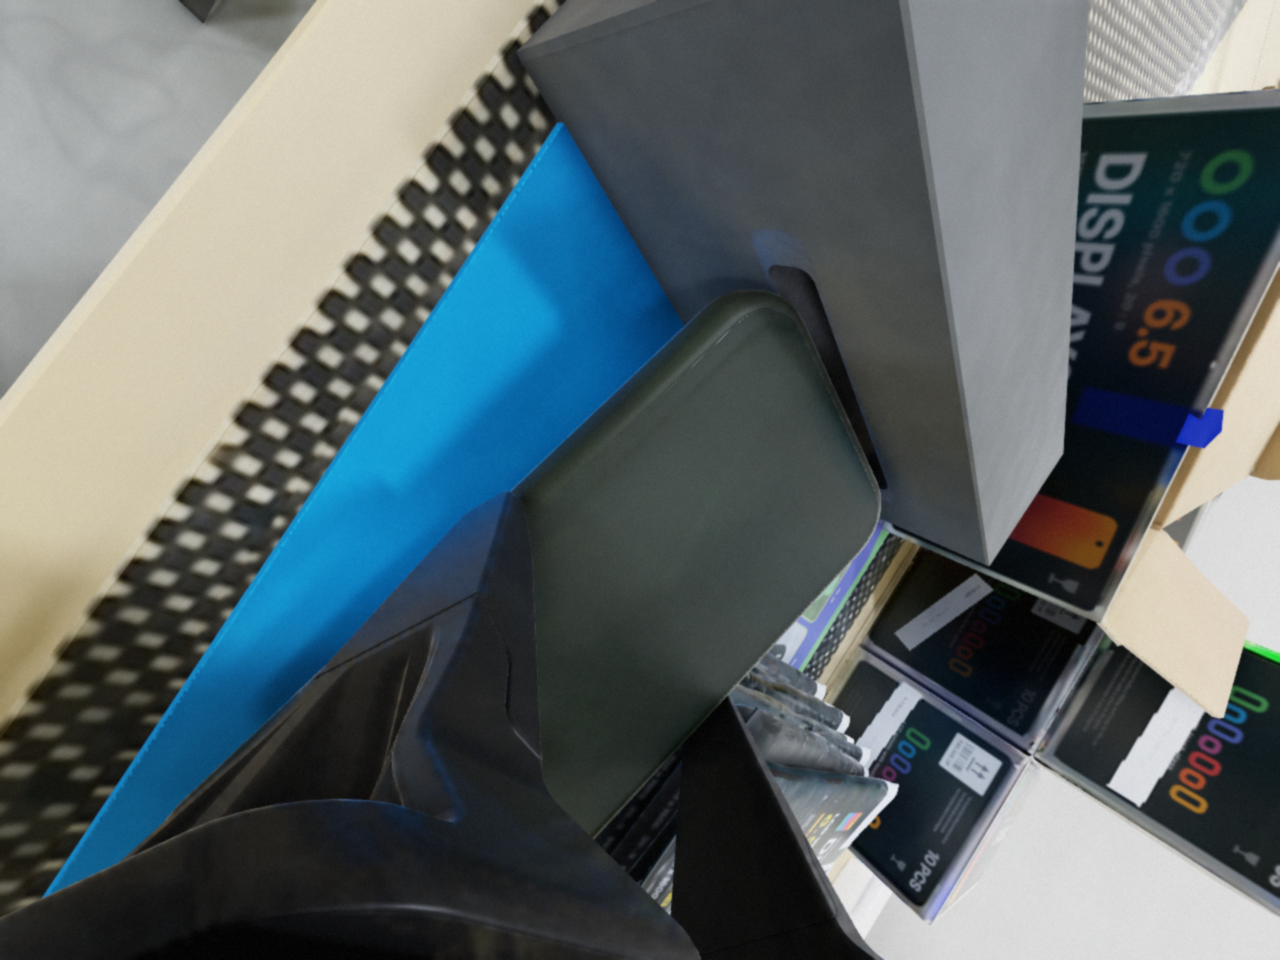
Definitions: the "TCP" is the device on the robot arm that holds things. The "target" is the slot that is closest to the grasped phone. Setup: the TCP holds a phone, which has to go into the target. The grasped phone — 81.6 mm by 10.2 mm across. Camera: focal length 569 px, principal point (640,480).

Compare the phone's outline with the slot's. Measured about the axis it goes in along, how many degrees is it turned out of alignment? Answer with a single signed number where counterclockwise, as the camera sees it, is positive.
+9.5 degrees
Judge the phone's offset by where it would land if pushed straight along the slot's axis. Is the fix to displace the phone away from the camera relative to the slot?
Yes
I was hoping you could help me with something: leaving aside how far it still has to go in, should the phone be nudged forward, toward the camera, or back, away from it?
back
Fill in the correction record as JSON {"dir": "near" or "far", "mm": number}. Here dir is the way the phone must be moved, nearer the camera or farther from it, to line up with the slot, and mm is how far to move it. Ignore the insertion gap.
{"dir": "far", "mm": 3.0}
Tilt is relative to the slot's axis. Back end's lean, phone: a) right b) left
b
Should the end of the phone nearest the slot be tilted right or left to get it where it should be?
left
